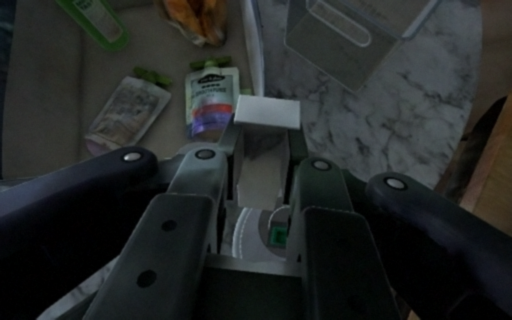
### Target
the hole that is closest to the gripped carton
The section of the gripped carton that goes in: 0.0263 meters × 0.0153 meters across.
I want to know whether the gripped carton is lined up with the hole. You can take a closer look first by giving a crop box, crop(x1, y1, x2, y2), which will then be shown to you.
crop(130, 110, 320, 300)
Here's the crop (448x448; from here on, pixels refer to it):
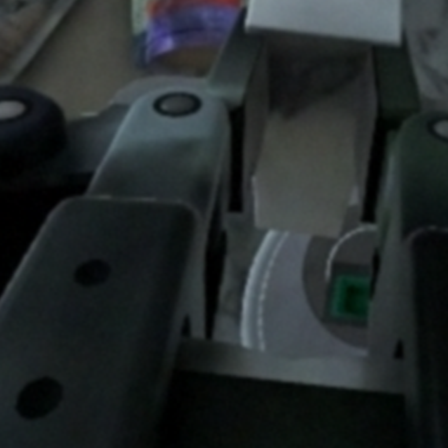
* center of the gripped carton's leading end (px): (299, 211)
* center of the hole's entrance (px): (366, 298)
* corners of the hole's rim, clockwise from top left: (342, 278), (396, 285), (392, 320), (336, 312)
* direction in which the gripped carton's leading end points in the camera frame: [-0.04, 0.53, 0.85]
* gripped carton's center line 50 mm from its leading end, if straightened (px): (241, 134)
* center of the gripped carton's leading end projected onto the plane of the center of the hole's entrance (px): (365, 298)
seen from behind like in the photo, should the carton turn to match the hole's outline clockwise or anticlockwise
clockwise
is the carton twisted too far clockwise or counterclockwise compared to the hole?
counterclockwise
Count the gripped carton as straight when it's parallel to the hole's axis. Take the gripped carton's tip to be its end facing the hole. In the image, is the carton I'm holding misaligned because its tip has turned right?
No
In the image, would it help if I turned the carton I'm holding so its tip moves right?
Yes
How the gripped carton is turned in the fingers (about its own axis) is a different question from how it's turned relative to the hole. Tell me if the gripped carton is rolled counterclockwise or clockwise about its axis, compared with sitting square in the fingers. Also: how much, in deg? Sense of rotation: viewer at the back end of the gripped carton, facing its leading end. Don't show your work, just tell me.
clockwise, 1.0 degrees
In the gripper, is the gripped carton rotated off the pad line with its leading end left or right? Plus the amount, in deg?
left, 0.7 degrees
